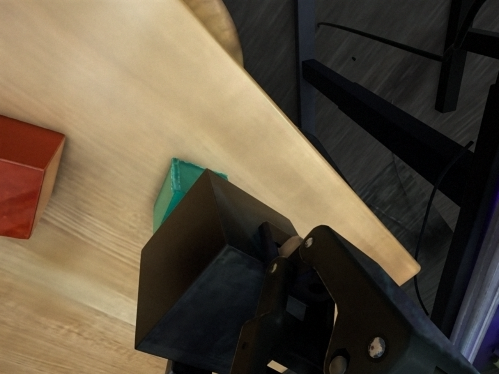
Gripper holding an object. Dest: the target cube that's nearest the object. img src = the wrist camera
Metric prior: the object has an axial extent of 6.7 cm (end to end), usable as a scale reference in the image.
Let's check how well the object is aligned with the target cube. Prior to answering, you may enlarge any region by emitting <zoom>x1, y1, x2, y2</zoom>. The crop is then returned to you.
<zoom>60, 84, 350, 374</zoom>
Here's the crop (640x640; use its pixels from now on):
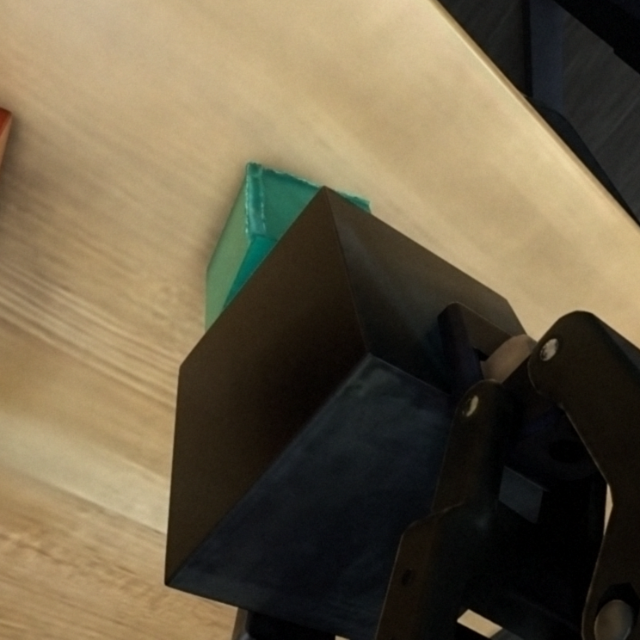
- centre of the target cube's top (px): (296, 312)
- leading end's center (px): (348, 331)
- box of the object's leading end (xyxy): [177, 182, 508, 449]
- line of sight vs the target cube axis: 37°
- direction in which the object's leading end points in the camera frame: [-0.22, -0.48, 0.85]
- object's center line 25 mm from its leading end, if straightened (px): (363, 392)
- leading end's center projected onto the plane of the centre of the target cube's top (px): (338, 289)
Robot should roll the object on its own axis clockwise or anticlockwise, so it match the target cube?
anticlockwise
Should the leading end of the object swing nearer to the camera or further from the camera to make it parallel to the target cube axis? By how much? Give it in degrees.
nearer, 1°
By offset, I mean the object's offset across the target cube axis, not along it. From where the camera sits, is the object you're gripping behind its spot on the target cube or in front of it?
In front
